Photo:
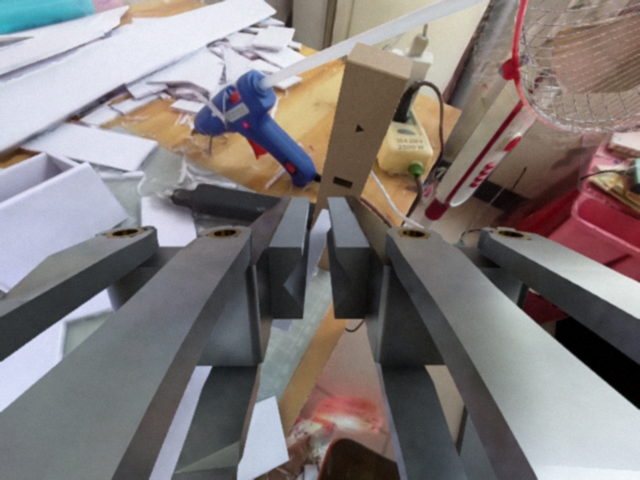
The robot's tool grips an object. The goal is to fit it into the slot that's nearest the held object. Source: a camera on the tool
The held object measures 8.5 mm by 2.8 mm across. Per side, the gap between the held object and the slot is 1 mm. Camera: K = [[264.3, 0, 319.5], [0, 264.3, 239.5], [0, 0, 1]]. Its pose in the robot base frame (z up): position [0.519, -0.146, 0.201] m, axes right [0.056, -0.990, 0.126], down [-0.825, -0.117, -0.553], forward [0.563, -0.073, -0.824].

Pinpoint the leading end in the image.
(330, 212)
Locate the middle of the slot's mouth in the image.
(342, 182)
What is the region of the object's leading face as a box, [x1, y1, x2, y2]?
[322, 208, 338, 216]
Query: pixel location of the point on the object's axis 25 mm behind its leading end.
(314, 246)
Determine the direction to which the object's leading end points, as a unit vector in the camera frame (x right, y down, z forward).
[0.30, -0.68, 0.66]
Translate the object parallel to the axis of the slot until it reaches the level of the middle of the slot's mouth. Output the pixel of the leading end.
(339, 187)
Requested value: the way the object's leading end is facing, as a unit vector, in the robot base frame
[0.95, -0.27, -0.13]
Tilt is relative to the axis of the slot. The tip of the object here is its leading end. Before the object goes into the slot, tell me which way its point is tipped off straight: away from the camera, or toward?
Away
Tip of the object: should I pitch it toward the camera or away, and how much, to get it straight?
Toward, 7°
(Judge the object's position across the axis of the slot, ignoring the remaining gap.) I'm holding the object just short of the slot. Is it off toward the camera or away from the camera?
It's off away from the camera.
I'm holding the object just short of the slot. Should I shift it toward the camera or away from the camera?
I should shift it toward the camera.
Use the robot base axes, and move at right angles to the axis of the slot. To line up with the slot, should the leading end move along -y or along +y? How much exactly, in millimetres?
0.9 mm -y
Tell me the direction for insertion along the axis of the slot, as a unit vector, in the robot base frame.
[0.97, -0.24, 0.00]
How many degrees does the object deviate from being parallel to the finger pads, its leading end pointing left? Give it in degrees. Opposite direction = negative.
-18
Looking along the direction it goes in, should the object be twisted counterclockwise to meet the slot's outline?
No.
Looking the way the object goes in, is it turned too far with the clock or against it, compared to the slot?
Against it
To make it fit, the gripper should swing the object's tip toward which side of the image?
Left
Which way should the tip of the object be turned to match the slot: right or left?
Left
